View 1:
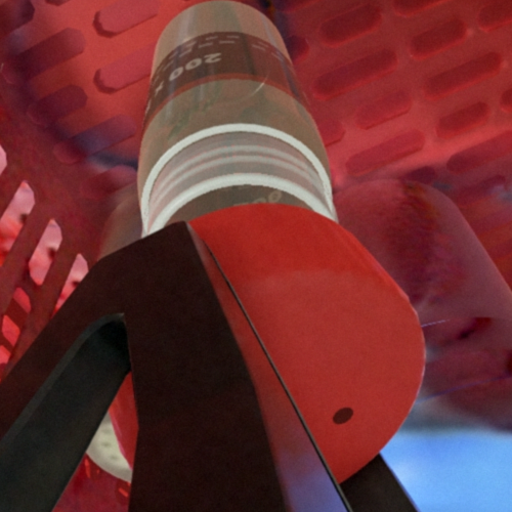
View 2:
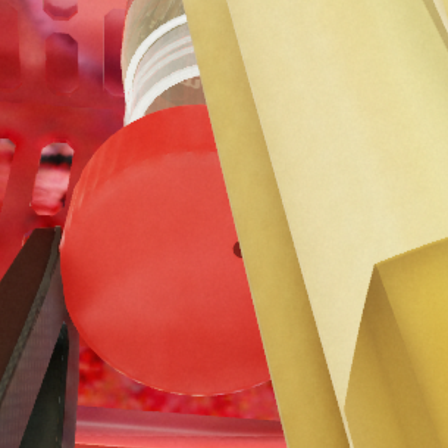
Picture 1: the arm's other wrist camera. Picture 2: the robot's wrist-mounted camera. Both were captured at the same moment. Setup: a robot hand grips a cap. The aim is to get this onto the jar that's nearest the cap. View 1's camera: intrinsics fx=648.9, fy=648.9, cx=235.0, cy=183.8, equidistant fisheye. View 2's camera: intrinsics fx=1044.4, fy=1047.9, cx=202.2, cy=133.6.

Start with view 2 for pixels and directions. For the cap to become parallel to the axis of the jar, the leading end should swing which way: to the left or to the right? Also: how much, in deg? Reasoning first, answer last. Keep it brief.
Leading end at (202,228)
10 mm back along its center line: (200,259)
If it were straight, that would be at (201,273)
The difference has a component of 1.3 px to the left
At about 6.57 px/mm, that's 1.3 / 6.57 = 0.2 mm
Its rear end leans asin(0.2 / 10) = 1° that way, so its leading end points to the right
Answer: 1 deg left

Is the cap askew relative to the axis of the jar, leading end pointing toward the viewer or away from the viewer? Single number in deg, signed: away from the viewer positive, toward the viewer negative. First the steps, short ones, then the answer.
Leading end at (202,228)
10 mm back along its center line: (200,259)
If it were straight, that would be at (201,273)
The difference has a component of 12.8 px toward the viewer
At about 4.71 px/mm, that's 12.8 / 4.71 = 2.7 mm
Its rear end leans asin(2.7 / 10) = 16° that way, so its leading end points away from the viewer
Answer: 16
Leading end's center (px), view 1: (244,337)
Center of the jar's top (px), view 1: (243,261)
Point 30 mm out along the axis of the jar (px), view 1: (259,395)
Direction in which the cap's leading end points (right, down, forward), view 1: [-0.29, -0.37, 0.88]
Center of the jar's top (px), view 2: (223,145)
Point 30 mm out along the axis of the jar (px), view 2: (224,267)
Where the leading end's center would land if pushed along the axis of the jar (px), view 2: (203,144)
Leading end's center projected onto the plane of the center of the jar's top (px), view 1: (235,247)

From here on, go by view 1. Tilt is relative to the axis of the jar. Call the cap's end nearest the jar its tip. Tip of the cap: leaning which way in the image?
Left
